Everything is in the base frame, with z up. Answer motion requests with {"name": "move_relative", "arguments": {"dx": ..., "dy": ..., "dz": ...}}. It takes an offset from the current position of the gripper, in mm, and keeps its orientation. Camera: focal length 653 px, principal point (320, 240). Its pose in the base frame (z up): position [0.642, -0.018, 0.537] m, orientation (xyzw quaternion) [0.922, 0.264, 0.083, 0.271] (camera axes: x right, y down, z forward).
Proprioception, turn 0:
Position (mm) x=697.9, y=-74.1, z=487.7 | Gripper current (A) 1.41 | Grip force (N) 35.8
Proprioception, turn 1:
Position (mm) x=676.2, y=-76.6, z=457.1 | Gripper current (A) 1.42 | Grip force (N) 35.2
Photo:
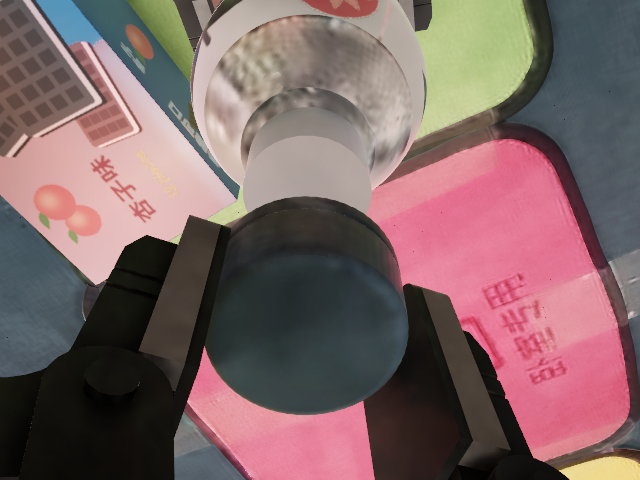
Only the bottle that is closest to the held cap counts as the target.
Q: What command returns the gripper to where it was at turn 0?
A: {"name": "move_relative", "arguments": {"dx": 21.7, "dy": 2.5, "dz": 30.6}}
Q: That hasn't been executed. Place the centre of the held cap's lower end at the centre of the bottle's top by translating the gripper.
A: {"name": "move_relative", "arguments": {"dx": 0.1, "dy": 0.0, "dz": -29.6}}
